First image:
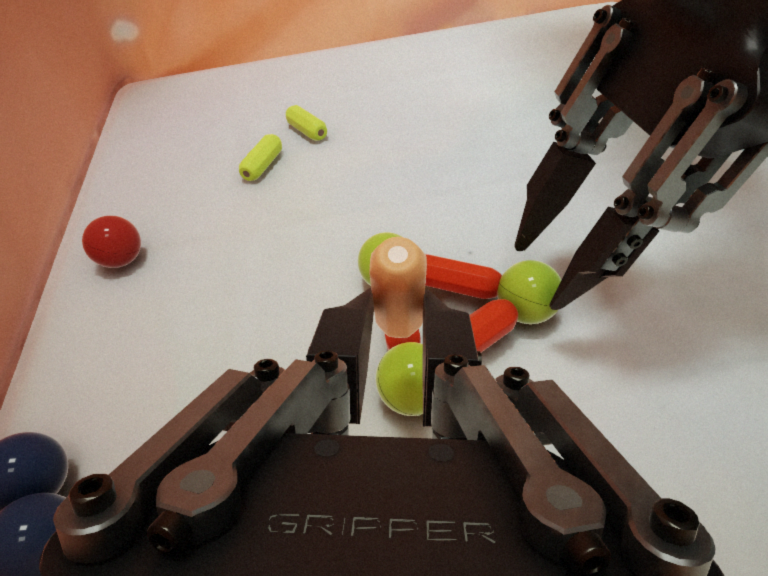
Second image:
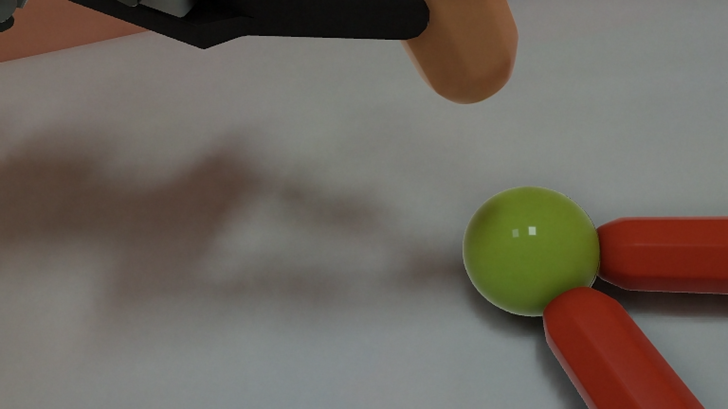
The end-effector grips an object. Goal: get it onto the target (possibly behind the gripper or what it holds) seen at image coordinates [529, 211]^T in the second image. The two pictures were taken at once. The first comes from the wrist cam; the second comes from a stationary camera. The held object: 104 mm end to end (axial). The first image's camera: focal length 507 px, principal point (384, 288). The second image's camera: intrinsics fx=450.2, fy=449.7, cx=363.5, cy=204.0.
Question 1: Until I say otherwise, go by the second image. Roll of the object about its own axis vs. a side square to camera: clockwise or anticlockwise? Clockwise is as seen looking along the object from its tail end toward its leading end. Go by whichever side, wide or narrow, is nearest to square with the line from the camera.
anticlockwise
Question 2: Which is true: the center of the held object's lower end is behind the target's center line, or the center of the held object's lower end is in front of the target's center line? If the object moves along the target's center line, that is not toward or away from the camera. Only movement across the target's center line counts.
behind
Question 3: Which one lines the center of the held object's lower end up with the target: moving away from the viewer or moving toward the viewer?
toward
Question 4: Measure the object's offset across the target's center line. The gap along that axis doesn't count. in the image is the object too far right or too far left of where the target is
too far left
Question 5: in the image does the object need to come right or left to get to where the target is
right
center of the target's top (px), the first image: (409, 357)
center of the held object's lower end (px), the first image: (400, 346)
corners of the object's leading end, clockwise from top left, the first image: (366, 345), (401, 316), (433, 348), (398, 379)
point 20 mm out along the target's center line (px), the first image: (407, 329)
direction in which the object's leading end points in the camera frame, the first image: [0.04, 0.46, 0.89]
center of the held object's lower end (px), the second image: (521, 169)
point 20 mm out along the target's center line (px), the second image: (530, 153)
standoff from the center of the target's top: 11 mm
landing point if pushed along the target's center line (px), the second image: (521, 198)
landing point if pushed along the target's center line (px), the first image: (401, 361)
